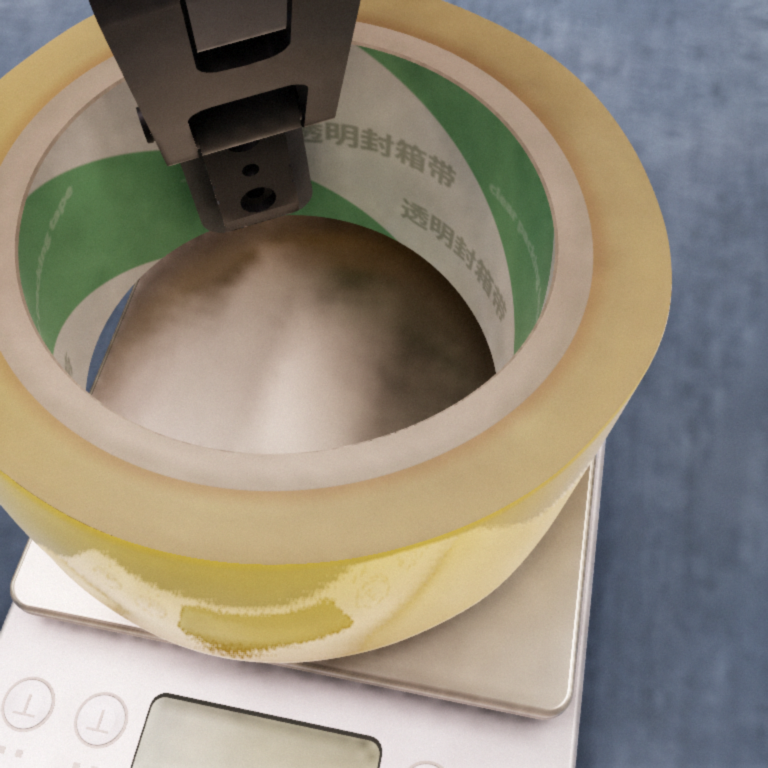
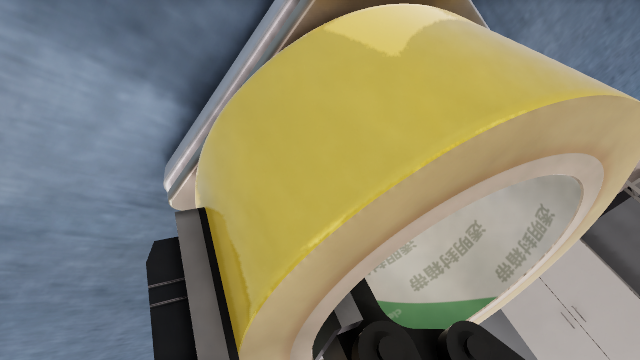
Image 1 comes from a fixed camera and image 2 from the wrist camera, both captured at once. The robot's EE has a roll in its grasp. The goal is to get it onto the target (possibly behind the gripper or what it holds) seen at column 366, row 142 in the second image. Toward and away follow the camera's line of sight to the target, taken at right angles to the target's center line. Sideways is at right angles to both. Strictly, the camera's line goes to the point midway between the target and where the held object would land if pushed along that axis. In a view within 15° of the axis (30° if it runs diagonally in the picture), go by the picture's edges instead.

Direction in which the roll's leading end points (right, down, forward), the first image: [-0.07, 0.50, 0.86]
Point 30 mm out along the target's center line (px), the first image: (328, 326)
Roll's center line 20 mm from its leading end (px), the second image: (392, 213)
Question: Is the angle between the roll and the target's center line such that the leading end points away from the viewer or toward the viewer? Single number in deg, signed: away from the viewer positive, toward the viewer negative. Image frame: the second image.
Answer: 3
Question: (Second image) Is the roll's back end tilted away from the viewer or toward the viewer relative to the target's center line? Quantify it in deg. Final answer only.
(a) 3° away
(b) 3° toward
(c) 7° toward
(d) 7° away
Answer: b
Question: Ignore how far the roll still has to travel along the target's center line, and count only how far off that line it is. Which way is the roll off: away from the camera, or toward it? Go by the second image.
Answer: away
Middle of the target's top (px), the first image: (339, 410)
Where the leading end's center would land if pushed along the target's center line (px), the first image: (305, 398)
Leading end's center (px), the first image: (300, 376)
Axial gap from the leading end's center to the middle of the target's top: 8.6 mm
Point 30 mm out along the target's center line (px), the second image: (411, 207)
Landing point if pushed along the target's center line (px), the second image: (350, 156)
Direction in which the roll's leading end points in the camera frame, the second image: [-0.40, -0.64, 0.66]
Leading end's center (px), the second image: (360, 172)
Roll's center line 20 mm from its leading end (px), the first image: (300, 316)
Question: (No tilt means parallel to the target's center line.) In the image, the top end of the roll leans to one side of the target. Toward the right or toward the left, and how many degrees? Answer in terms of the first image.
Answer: Toward the right, 5°
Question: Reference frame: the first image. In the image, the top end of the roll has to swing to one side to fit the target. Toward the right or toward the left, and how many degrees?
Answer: Toward the left, 5°
